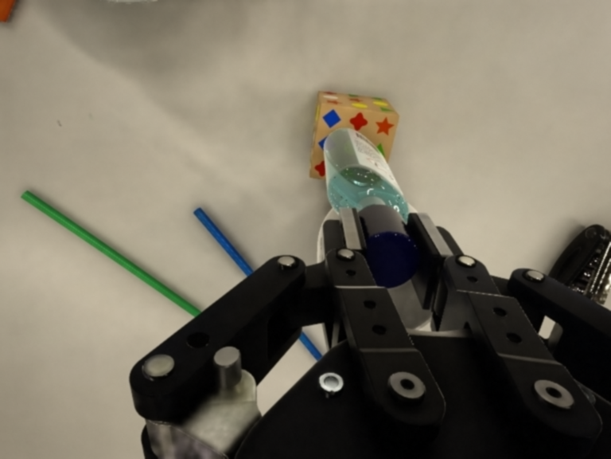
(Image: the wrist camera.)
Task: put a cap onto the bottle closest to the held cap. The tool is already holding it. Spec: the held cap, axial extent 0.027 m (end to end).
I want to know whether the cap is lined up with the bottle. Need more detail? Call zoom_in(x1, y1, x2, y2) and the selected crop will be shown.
zoom_in(300, 140, 430, 270)
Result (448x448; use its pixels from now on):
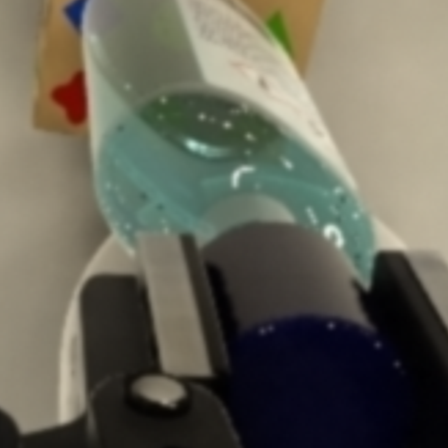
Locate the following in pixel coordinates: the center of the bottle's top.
(246, 242)
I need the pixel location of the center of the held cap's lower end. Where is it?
(264, 309)
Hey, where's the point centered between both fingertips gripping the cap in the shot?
(268, 319)
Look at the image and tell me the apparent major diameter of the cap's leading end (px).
196 px
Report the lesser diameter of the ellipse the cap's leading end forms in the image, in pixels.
170 px
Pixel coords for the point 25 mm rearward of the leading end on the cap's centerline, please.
(300, 413)
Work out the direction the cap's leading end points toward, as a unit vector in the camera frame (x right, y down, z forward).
[0.00, -0.45, 0.89]
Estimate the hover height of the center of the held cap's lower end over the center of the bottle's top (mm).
32.3 mm
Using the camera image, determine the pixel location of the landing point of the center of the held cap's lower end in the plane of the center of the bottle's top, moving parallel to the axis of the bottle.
(232, 206)
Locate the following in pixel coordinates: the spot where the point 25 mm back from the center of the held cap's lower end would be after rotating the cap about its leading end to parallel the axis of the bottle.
(298, 415)
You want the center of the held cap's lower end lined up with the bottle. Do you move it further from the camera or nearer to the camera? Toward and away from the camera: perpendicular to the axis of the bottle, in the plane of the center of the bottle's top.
further
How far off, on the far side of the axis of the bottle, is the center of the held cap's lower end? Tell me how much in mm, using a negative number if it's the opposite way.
-6.0
